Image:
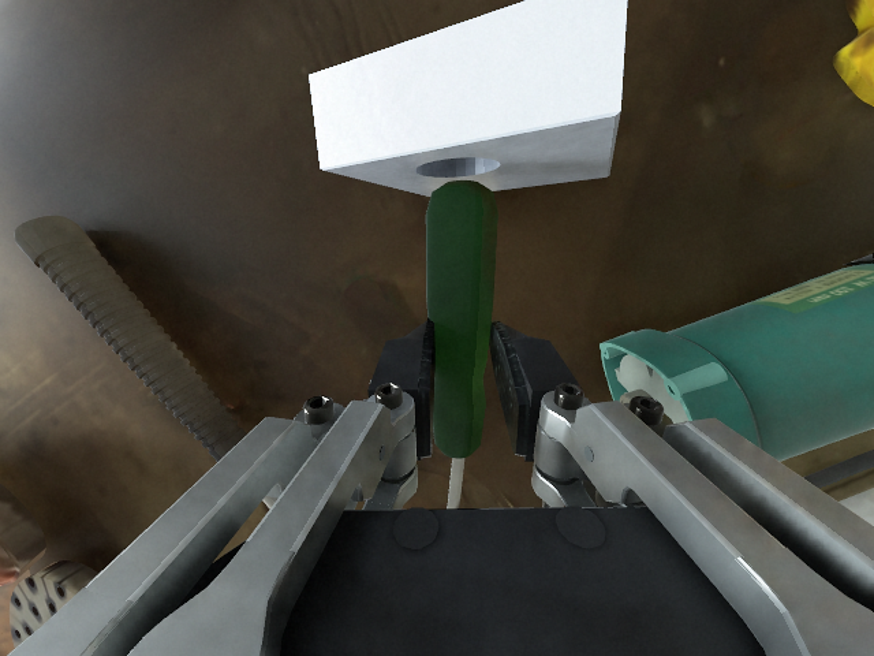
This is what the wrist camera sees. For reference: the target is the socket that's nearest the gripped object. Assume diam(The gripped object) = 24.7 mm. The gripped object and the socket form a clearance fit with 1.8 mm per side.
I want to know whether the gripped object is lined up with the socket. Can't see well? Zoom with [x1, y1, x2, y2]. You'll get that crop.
[220, 80, 600, 460]
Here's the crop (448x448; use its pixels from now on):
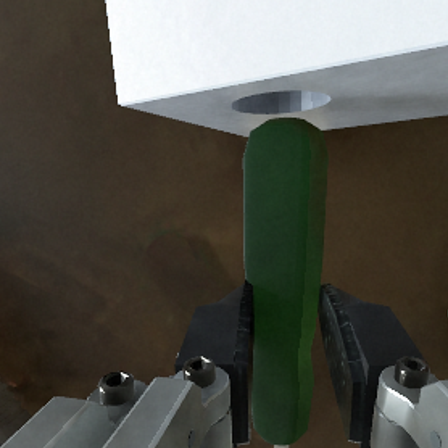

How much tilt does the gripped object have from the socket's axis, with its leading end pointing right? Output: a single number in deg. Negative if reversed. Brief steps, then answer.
Leading end at (287, 121)
50 mm back along its center line: (280, 293)
If it were straight, that would be at (293, 291)
The difference has a component of 12.7 px left
At about 3.22 px/mm, that's 12.7 / 3.22 = 3.9 mm
Its tail end leans asin(3.9 / 50) = 4° that way, so its leading end points right
Answer: 4

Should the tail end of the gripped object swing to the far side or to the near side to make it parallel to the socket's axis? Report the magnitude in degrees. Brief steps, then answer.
Leading end at (287, 121)
50 mm back along its center line: (280, 293)
If it were straight, that would be at (293, 291)
The difference has a component of 1.9 px to the near side
At about 0.74 px/mm, that's 1.9 / 0.74 = 2.6 mm
Its tail end leans asin(2.6 / 50) = 3° that way, so its leading end points to the far side
Answer: far side, 3°

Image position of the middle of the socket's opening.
(279, 103)

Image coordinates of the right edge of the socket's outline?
(330, 100)

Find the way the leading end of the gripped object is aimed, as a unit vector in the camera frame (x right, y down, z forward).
[0.03, -0.98, -0.18]

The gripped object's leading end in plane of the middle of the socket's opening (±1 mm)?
no

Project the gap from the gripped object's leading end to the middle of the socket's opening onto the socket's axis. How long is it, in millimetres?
4.8 mm

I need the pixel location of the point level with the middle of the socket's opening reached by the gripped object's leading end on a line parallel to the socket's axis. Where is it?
(286, 103)
